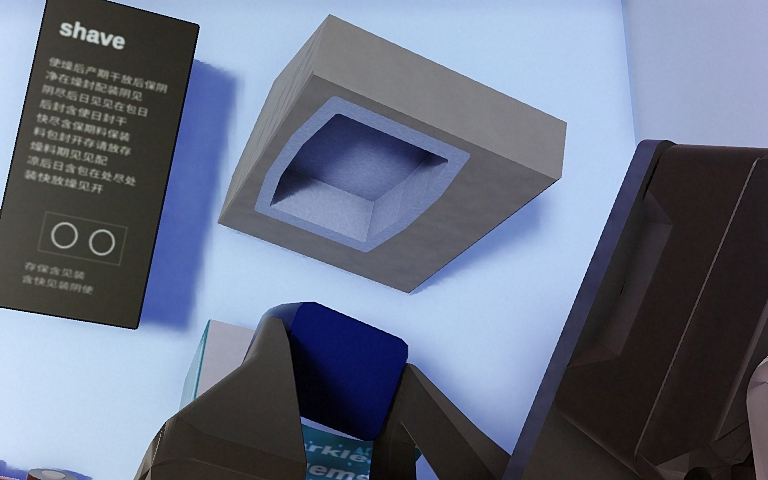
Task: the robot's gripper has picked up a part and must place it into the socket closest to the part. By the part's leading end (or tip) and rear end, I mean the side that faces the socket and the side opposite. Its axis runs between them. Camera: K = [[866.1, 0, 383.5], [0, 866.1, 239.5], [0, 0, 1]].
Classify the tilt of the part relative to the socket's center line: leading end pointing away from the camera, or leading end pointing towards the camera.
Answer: towards
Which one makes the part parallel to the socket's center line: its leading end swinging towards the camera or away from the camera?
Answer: away
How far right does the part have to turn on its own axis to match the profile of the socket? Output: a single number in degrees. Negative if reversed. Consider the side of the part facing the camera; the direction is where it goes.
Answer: 2
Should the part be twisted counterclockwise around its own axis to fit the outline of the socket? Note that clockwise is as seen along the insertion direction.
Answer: no
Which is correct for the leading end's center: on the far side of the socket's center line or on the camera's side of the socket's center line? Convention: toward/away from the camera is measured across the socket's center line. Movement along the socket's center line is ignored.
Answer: far side
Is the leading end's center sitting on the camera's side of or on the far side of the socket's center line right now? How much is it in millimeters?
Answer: 1.8 mm to the far side
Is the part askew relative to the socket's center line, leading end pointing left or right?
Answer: right
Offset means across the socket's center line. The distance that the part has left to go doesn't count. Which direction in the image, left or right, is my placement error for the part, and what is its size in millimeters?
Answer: Right, 3.0 mm
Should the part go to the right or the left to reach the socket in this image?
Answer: The left
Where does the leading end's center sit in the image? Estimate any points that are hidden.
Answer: (331, 325)
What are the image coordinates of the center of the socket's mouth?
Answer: (352, 185)
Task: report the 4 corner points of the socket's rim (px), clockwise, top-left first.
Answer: (327, 108), (457, 163), (371, 245), (261, 203)
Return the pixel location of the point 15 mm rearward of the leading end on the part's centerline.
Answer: (308, 383)
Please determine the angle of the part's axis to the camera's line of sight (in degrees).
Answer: 82
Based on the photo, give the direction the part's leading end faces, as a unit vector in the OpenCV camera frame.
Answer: [0.34, -0.90, 0.25]
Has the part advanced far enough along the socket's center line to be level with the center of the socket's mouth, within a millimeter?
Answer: no
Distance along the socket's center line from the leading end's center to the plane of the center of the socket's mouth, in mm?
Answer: 39.8 mm
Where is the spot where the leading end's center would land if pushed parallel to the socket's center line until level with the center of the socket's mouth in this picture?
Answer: (362, 191)
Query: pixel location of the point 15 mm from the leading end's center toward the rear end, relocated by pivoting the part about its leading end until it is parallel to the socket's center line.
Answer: (317, 383)
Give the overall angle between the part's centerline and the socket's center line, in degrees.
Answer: 16
